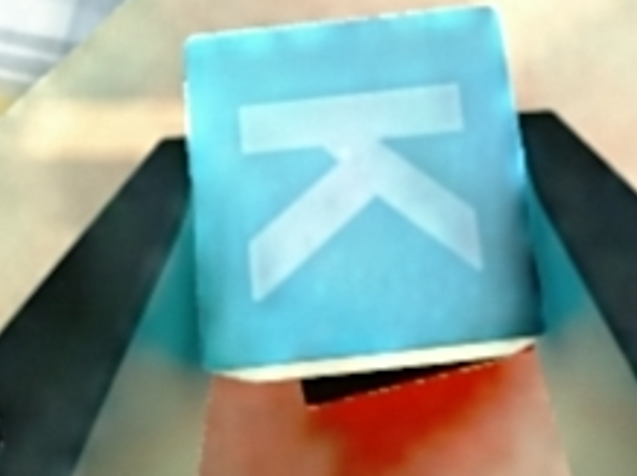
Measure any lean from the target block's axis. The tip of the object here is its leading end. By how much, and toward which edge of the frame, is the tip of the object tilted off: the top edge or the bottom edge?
3° toward the bottom edge

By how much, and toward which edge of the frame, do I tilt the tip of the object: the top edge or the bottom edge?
3° toward the top edge

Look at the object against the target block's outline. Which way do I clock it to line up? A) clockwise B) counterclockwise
B

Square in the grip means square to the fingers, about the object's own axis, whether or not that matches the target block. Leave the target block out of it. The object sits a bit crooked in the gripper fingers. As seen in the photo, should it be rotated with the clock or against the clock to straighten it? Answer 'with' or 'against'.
with

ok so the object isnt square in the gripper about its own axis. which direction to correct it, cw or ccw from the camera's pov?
cw

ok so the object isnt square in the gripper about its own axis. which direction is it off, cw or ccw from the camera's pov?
ccw

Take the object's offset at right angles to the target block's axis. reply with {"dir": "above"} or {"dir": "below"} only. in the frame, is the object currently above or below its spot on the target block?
{"dir": "above"}

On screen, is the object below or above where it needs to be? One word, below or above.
above

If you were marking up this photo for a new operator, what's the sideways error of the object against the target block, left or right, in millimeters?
Left, 3.8 mm
